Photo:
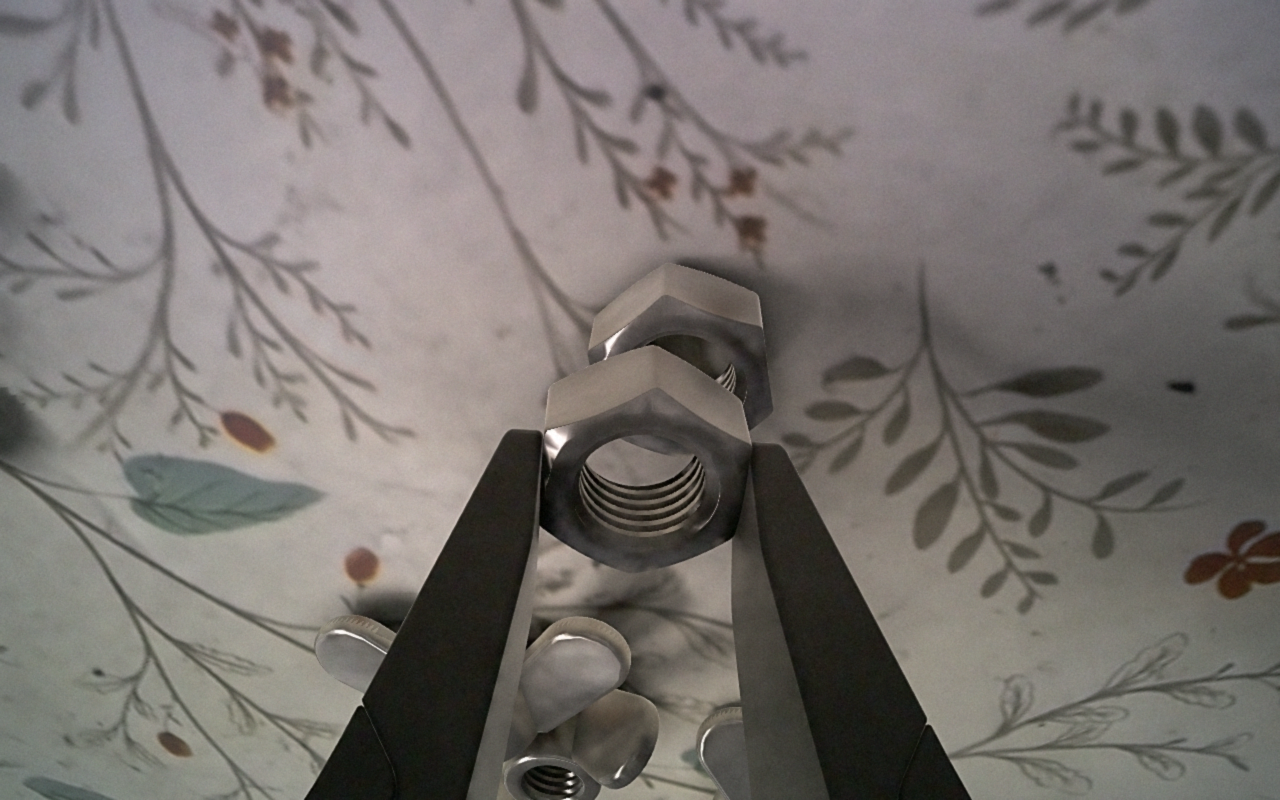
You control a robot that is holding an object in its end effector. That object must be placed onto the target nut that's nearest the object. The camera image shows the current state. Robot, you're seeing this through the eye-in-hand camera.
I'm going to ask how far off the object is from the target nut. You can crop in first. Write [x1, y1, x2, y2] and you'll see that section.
[440, 230, 860, 650]
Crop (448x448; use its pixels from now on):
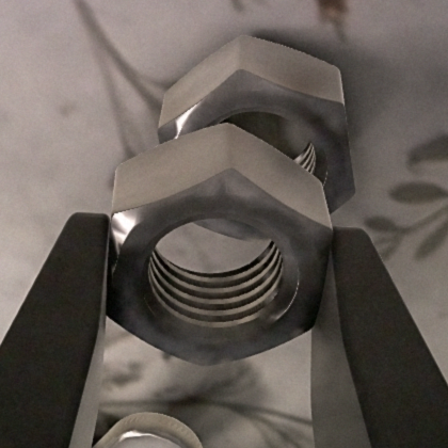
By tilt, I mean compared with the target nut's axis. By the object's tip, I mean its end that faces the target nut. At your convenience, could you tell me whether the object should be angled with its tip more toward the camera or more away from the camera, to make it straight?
Toward
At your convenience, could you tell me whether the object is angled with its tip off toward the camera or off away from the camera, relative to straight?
Away
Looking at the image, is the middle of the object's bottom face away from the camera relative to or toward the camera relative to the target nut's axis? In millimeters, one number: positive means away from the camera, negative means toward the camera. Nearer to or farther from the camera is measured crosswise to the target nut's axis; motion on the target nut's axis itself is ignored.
+0.5
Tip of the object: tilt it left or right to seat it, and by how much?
Right by 4.7°
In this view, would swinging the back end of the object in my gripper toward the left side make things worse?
No
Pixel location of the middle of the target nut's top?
(257, 168)
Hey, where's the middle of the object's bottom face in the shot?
(213, 217)
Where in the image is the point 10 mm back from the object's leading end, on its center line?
(216, 269)
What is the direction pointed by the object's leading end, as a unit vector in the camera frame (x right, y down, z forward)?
[-0.03, -0.53, 0.85]
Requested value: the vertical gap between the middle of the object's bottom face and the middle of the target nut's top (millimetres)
10.1 mm
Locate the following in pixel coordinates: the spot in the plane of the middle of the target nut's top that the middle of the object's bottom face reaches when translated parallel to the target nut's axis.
(217, 169)
